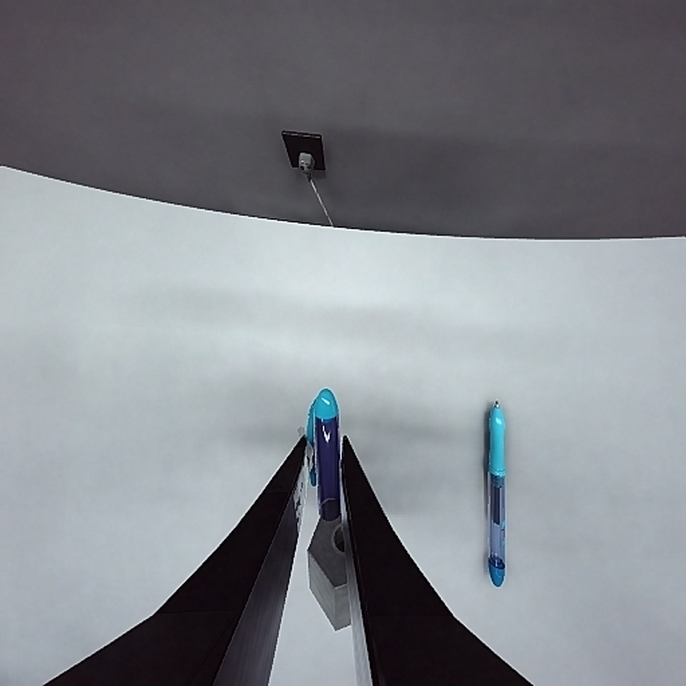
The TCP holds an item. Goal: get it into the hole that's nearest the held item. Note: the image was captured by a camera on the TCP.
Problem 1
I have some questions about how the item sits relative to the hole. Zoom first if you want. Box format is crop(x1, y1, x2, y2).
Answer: crop(220, 430, 390, 600)
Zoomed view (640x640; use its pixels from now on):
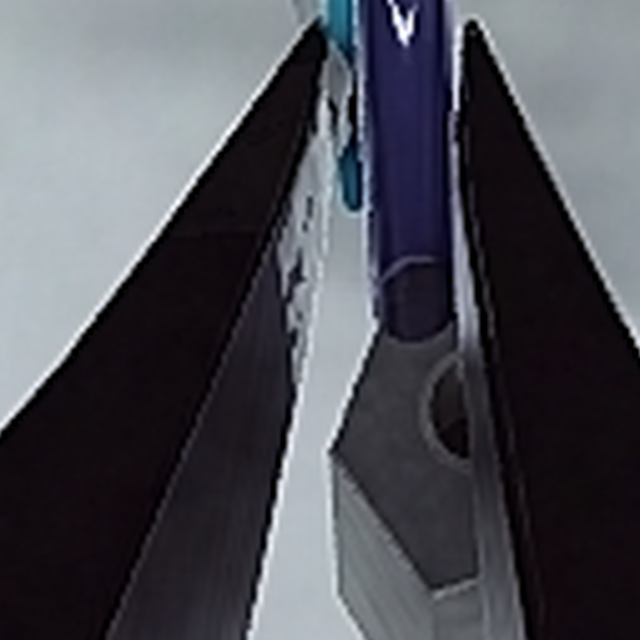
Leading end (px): (415, 294)
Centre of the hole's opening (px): (475, 405)
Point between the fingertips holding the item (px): (398, 54)
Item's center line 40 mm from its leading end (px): (406, 48)
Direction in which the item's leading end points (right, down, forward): [0.01, 0.96, 0.28]
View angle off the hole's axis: 35°
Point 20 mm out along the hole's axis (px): (474, 289)
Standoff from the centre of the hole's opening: 20.0 mm
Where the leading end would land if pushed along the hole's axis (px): (419, 411)
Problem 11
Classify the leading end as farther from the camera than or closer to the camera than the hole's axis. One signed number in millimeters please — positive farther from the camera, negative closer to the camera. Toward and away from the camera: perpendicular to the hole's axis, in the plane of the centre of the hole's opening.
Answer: -0.3
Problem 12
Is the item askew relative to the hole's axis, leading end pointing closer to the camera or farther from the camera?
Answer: Farther
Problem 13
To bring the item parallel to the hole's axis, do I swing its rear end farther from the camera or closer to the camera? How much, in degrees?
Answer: Farther, 4°
